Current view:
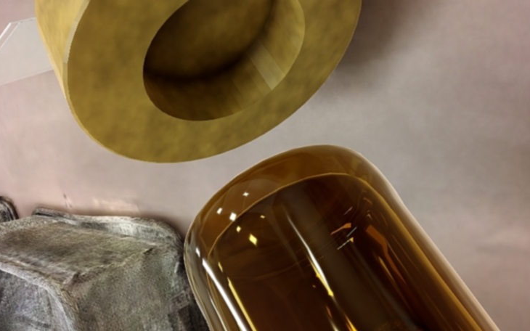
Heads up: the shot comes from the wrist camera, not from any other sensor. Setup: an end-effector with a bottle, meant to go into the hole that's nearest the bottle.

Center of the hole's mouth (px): [228, 58]
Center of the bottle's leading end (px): [275, 209]
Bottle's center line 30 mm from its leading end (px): [334, 312]
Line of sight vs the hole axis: 49°
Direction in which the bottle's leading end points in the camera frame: [-0.43, -0.72, 0.54]
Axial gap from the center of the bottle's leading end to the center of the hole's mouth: 54.2 mm
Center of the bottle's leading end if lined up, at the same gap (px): [316, 192]
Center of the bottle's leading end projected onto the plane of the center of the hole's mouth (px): [192, 69]
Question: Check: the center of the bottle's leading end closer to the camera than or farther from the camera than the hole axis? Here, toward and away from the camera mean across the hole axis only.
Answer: Closer
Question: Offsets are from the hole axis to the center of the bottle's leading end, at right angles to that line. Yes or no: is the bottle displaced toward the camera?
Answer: Yes
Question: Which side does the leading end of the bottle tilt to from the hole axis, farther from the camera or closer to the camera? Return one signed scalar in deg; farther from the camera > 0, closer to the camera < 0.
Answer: 5
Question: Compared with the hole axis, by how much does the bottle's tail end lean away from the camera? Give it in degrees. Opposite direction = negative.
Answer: -5
